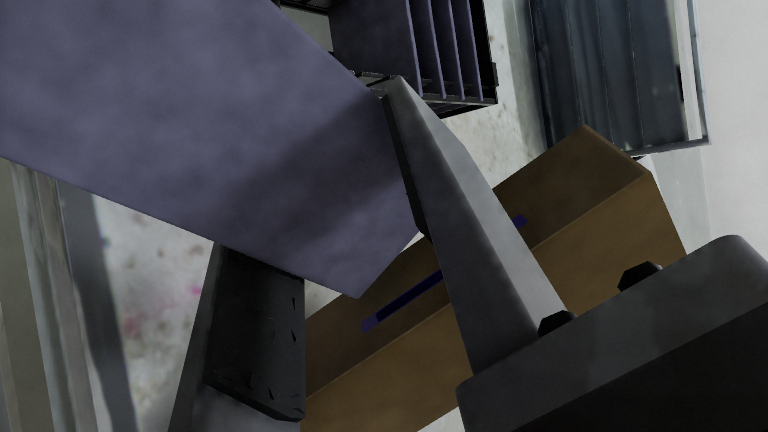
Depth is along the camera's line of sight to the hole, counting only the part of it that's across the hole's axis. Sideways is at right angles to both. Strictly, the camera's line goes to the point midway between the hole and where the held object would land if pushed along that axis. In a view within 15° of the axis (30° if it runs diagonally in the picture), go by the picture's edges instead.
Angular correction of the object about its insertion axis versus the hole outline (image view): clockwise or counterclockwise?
clockwise
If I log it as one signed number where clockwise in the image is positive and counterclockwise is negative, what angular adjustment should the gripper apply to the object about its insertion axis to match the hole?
9.3°
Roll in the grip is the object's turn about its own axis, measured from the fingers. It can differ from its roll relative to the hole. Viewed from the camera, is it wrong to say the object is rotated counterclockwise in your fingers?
No
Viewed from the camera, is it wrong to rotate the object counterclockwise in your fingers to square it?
Yes
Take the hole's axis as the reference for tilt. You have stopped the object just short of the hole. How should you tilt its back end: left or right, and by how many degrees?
Right, 10.6°
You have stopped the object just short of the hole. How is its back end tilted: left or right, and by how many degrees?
Left, 10.6°
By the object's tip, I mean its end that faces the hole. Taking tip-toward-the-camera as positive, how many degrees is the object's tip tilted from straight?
-13.9 degrees
